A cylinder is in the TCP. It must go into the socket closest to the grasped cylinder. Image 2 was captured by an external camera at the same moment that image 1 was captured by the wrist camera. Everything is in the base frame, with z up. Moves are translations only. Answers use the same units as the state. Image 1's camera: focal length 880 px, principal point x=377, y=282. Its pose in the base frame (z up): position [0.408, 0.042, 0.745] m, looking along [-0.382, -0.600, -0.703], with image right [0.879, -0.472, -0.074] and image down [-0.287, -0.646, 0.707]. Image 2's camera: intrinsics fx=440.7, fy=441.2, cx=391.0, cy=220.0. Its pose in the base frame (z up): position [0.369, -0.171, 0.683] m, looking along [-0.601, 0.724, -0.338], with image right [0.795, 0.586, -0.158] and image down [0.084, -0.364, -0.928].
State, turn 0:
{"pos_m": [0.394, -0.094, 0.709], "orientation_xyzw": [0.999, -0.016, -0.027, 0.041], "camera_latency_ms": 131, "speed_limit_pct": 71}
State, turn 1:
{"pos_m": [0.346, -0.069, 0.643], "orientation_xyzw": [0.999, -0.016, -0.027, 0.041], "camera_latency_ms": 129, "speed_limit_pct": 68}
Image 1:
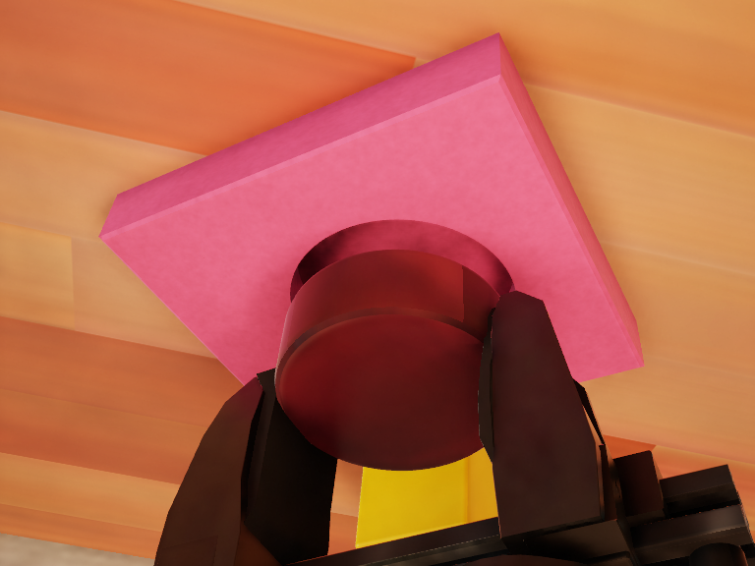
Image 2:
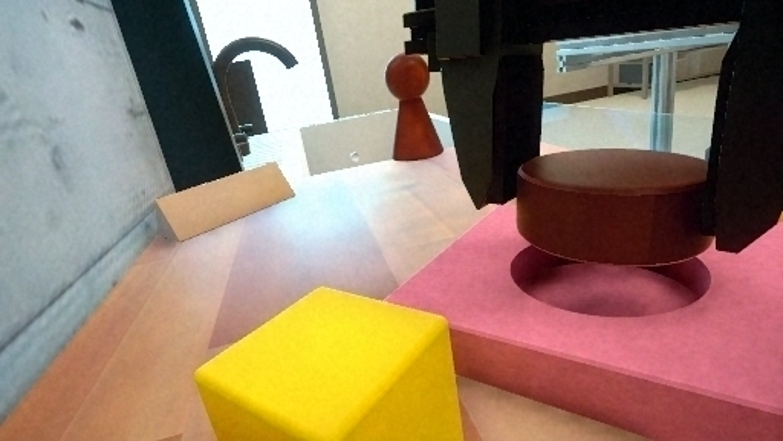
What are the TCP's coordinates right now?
[0.346, -0.069, 0.643]
